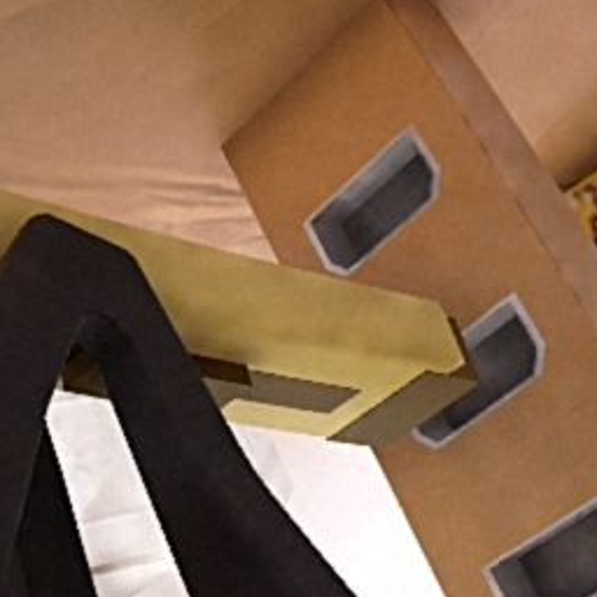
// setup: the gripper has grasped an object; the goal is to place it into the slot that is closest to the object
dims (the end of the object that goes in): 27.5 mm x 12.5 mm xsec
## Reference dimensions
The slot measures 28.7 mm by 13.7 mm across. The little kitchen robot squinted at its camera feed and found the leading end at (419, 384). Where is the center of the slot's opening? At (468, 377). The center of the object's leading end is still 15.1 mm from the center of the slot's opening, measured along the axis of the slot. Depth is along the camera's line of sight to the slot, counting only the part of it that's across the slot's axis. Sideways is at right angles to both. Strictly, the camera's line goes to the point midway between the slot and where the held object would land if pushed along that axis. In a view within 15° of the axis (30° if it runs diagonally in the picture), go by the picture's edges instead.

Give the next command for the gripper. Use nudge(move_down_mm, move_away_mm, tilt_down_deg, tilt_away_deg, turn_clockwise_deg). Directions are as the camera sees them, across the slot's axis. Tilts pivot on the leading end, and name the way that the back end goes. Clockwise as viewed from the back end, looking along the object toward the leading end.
nudge(-0.2, -0.5, 11, -4, -1)

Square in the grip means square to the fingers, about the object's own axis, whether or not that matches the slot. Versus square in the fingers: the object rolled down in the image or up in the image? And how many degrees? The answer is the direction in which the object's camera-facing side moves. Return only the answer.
Up, 1°
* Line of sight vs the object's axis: 39°
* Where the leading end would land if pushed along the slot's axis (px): (466, 378)
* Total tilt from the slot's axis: 12°
